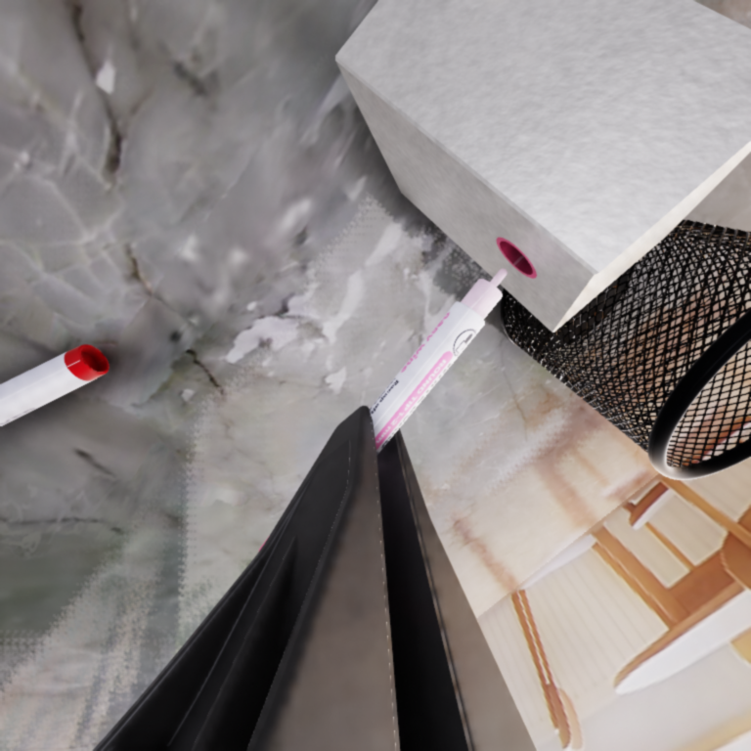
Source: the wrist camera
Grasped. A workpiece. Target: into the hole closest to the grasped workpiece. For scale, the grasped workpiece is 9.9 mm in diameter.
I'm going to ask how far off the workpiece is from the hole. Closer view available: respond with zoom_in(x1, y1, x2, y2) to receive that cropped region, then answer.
zoom_in(390, 210, 560, 380)
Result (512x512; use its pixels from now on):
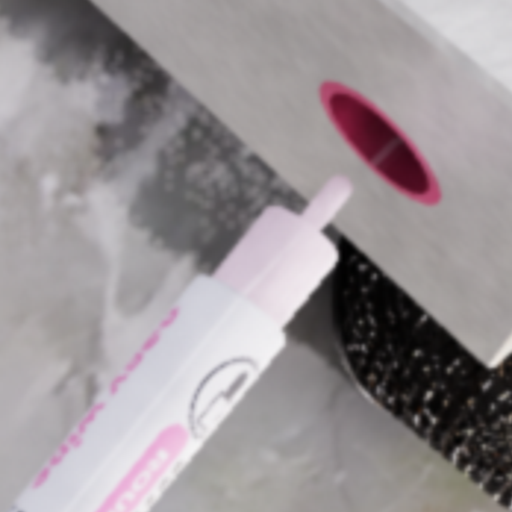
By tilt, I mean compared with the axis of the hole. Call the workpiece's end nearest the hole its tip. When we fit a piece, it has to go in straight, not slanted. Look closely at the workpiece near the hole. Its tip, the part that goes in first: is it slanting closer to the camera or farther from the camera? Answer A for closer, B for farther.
B
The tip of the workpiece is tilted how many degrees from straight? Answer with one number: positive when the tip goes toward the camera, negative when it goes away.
-6°
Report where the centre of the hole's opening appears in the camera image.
[378, 144]
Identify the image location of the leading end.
[347, 178]
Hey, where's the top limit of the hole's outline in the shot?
[331, 95]
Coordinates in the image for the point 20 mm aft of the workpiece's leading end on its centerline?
[201, 357]
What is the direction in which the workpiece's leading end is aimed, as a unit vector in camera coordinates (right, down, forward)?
[0.62, -0.78, -0.10]
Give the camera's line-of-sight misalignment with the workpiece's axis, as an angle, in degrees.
71
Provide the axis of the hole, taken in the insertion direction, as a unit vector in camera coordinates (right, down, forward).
[0.71, -0.67, -0.22]
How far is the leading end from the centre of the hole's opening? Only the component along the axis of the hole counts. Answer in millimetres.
3.2 mm
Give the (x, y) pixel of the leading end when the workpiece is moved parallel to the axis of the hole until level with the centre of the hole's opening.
[375, 151]
